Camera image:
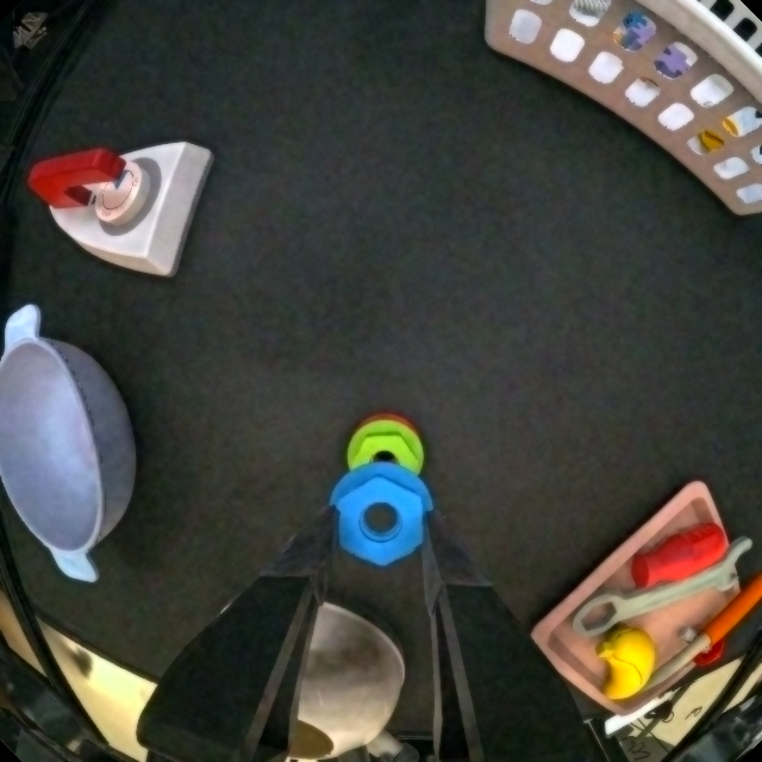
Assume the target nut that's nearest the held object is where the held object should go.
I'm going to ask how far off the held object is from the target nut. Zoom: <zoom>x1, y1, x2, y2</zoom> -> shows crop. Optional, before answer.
<zoom>310, 410, 490, 590</zoom>
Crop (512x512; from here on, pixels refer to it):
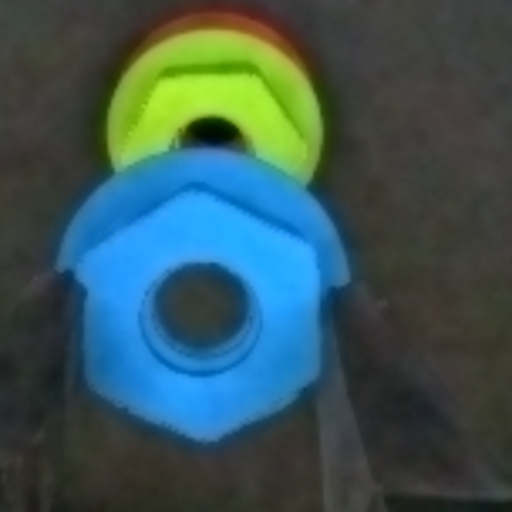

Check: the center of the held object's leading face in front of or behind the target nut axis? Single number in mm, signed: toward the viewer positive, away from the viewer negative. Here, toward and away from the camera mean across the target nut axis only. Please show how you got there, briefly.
Leading end at [201, 291], target nut at [212, 157]
Gap along the axis ≈ 34.6 mm
Pushed straight on, it lands at [211, 195]
Its miss has a component of 38.2 px away from the viewer
Scale that way ≈ 6.39 px/mm
Offset = 38.2 / 6.39 = 6.0 mm
=> -6.0

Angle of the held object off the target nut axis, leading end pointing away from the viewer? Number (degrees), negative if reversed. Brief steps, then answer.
Leading end at [201, 291]
10 mm back along its center line: [200, 312]
If it were straight, that would be at [198, 329]
The difference has a component of 15.9 px toward the viewer
At about 8.23 px/mm, that's 15.9 / 8.23 = 1.9 mm
Its back end leans asin(1.9 / 10) = 11° that way, so its leading end points away from the viewer
=> 11

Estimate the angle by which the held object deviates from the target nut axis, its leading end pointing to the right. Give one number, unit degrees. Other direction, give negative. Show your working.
Leading end at [201, 291]
10 mm back along its center line: [200, 312]
If it were straight, that would be at [198, 329]
The difference has a component of 1.1 px to the right
At about 9.41 px/mm, that's 1.1 / 9.41 = 0.1 mm
Its back end leans asin(0.1 / 10) = 1° that way, so its leading end points to the left
=> -1
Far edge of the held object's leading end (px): [187, 426]
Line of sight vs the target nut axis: 17°
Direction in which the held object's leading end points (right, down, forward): [0.01, 0.13, 0.99]
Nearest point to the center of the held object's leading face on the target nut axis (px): [202, 244]
